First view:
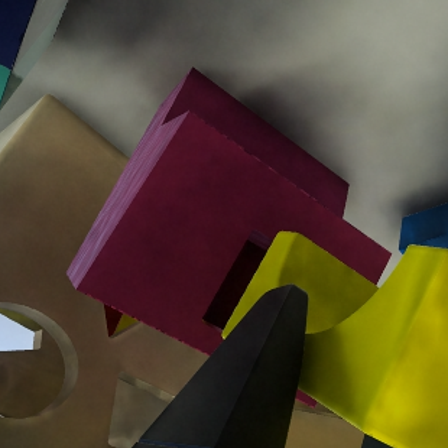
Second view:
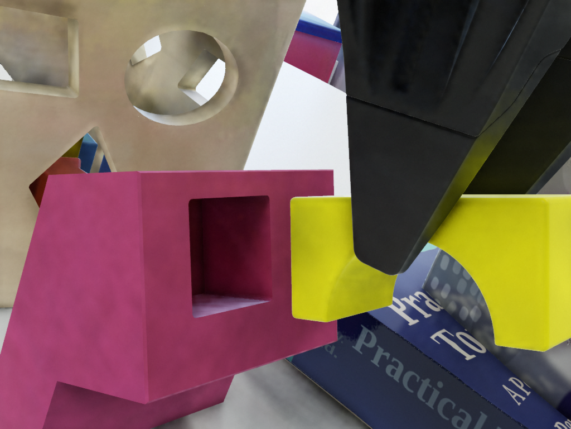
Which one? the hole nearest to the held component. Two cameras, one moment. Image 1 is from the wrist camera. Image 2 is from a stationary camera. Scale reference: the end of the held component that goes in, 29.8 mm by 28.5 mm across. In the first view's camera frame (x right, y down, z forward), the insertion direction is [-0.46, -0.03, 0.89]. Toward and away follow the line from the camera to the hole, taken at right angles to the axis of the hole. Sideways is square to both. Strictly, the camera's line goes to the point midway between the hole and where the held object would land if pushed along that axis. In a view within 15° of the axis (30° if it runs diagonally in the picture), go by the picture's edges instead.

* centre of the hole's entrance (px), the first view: x=271, y=299
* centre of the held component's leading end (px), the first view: x=296, y=310
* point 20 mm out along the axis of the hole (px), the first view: x=301, y=311
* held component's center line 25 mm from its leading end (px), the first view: x=351, y=330
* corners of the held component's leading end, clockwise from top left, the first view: x=278, y=229, x=365, y=287, x=314, y=387, x=217, y=335
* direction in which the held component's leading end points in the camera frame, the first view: [-0.47, -0.03, 0.88]
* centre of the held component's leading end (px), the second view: x=326, y=252
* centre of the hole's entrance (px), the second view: x=233, y=253
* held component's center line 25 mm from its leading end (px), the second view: x=415, y=258
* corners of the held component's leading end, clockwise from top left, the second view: x=288, y=197, x=359, y=194, x=360, y=301, x=289, y=318
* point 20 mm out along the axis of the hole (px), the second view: x=291, y=256
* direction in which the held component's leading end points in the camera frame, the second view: [-0.77, -0.02, 0.63]
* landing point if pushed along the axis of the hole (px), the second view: x=246, y=248
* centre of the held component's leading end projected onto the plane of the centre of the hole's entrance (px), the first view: x=255, y=293
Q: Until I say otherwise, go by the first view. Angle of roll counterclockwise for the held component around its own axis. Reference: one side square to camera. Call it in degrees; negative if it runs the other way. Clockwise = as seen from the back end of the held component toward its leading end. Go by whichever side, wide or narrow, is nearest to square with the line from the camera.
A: -9
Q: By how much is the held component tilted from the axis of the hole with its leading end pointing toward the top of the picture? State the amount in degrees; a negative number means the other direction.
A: 0
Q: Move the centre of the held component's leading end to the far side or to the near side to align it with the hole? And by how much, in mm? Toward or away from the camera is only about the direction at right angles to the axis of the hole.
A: 5.2 mm to the far side
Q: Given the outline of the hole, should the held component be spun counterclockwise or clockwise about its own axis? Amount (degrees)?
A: 1° counterclockwise
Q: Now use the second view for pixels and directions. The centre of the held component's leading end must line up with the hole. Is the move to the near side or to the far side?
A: near side
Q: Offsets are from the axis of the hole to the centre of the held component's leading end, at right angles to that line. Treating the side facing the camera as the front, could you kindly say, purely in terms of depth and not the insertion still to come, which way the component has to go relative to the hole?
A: Toward the front
